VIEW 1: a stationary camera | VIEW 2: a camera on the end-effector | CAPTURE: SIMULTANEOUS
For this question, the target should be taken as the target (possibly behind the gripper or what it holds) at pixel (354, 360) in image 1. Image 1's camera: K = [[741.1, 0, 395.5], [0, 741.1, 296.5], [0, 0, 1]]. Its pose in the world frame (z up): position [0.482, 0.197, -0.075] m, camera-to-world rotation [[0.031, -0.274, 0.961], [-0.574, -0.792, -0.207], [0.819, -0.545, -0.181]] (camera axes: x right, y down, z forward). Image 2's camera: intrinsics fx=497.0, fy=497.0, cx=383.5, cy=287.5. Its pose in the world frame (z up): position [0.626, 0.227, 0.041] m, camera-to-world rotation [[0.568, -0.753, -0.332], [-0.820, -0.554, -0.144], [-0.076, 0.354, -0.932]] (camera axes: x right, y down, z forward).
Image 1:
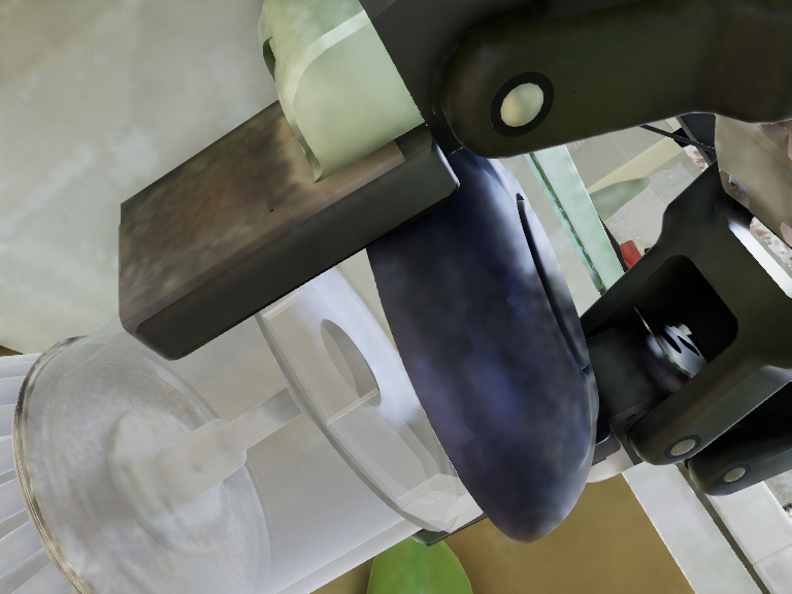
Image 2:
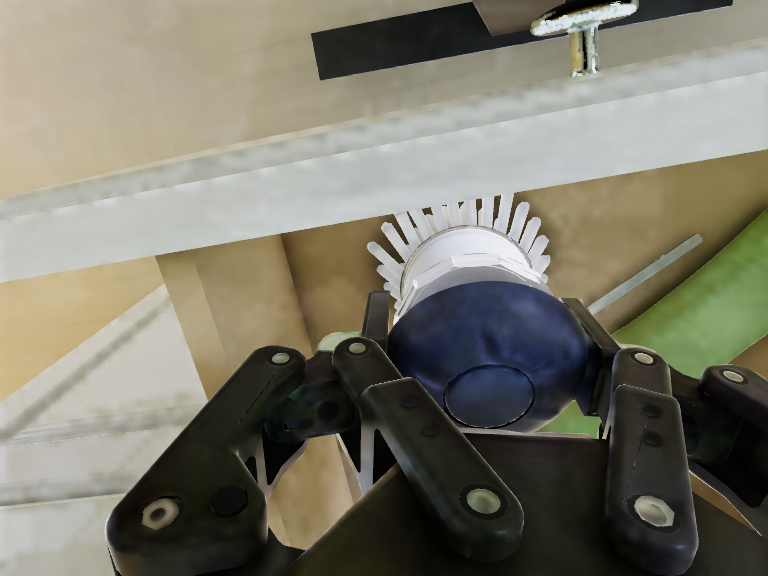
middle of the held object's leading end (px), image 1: (455, 319)
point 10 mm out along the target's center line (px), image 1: (413, 321)
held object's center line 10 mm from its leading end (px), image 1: (526, 293)
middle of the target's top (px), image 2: (476, 330)
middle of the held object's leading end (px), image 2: (481, 363)
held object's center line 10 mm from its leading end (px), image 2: (486, 388)
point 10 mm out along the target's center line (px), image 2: (479, 344)
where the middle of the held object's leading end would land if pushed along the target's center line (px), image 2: (476, 339)
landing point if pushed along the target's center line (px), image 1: (362, 379)
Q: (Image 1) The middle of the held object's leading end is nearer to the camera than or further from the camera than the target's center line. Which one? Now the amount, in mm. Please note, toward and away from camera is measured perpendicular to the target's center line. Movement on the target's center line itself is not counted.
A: 1.9 mm nearer
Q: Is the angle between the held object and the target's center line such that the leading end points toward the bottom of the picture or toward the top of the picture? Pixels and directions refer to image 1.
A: up
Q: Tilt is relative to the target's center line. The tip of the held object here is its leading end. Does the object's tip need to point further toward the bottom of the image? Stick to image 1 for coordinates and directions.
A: Yes
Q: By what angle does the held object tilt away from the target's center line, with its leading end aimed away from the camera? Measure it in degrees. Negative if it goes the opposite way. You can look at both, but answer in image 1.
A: 7
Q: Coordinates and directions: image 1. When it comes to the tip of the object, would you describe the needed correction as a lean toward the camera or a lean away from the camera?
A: Toward
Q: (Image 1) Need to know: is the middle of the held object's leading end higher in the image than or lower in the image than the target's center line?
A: lower
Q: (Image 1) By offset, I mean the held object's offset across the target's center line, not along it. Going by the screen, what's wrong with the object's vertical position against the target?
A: It's low
